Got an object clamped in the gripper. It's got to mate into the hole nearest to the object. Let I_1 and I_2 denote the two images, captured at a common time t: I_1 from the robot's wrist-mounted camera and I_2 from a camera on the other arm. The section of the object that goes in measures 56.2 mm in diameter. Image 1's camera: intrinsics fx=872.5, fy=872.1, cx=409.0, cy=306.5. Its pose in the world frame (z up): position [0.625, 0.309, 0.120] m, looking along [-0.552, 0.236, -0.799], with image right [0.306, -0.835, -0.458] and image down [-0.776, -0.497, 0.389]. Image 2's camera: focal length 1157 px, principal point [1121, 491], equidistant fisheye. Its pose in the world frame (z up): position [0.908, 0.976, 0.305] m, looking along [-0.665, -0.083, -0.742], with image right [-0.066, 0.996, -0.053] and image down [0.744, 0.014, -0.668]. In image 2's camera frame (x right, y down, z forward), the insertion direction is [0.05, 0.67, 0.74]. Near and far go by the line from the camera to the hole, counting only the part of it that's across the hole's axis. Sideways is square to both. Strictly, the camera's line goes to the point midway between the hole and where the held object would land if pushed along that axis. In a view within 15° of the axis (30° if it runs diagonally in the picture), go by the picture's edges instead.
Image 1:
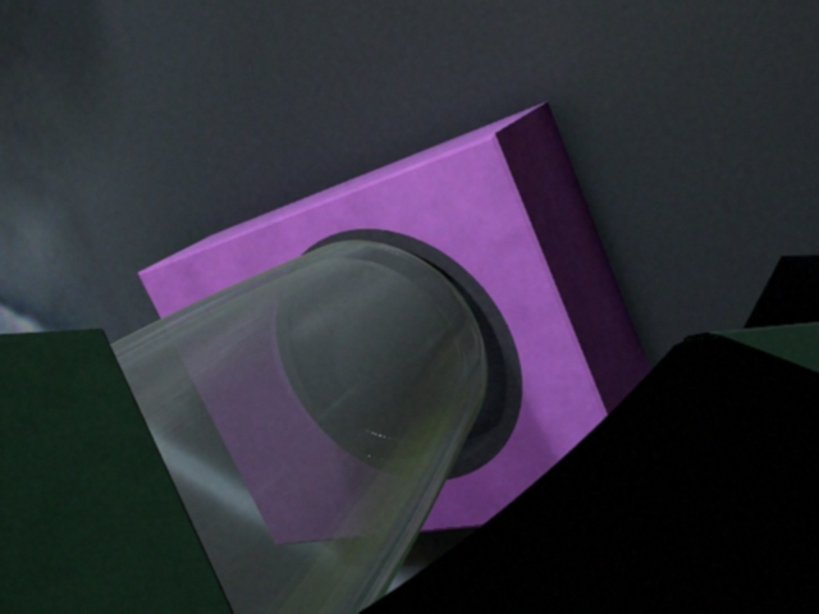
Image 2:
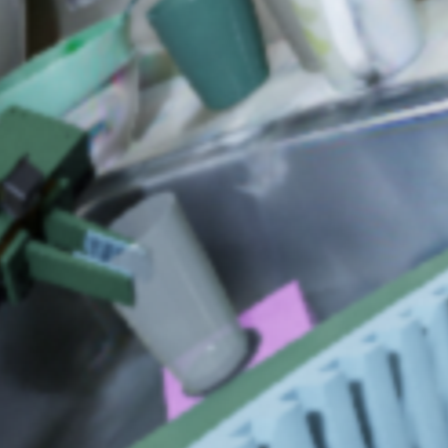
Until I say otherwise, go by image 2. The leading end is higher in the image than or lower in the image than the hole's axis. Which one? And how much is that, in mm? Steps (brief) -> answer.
Leading end at [217, 364], hole at [221, 362]
Gap along the axis ≈ 3.4 mm
Pushed straight in, it lands at [219, 367]
Its miss has a component of 4.9 px down in the image
Scale that way ≈ 1.49 px/mm
Offset = 4.9 / 1.49 = 3.3 mm
Answer: 3.3 mm lower
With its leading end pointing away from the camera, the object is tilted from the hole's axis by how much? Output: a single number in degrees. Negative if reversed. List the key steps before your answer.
If it were straight, the object would be seen about 65° from end-on
It's seen about 66° from end-on
Its back end leans 66 - 65 = 1° away from the camera, so its leading end points toward the camera
Answer: -1
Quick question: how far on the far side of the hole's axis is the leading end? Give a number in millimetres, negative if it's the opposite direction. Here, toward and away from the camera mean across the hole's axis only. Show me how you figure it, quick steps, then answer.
Image 2: leading end at [217, 364], hole at [221, 362]
Image 1: leading end at [383, 346], hole at [391, 361]
Let g be the gap along the axis, d the offset away from image 2's camera, and s the offset downward in image 2
s ≈ 3.3 mm
In image 2 it looks 1.1 mm out along the axis: 0.91 g + 0.42 d = 1.1
In image 1 it looks -3.8 mm across the axis (down is positive): 0.97 d + 0.23 s = -3.8
Solving: g = 3.4 mm, d = -4.7 mm
Answer: -4.7
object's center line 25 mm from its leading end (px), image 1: [329, 397]
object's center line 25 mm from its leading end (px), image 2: [197, 335]
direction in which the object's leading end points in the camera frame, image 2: [0.08, 0.66, 0.75]
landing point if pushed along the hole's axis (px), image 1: [390, 339]
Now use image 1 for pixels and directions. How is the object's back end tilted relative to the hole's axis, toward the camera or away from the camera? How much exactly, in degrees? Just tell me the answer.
1° toward
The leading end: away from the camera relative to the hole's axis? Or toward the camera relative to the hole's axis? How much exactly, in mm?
4.2 mm toward
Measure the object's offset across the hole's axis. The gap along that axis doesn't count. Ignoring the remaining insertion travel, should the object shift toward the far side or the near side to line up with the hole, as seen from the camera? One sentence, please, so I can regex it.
It should shift toward the far side.
